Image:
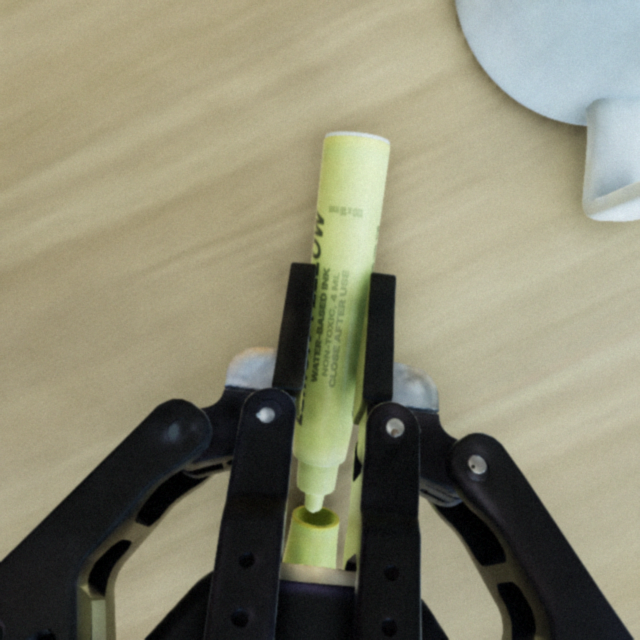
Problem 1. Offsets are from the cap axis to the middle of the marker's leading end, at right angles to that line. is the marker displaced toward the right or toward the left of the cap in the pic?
toward the left
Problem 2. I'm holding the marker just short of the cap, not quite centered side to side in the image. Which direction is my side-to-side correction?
Rightward.
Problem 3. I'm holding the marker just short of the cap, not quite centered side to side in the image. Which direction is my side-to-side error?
Leftward.
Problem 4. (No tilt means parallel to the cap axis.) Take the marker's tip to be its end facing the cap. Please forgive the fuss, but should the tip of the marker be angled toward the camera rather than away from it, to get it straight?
Yes
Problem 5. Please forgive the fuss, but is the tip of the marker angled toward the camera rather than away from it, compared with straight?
No
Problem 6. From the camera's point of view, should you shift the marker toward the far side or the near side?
The far side
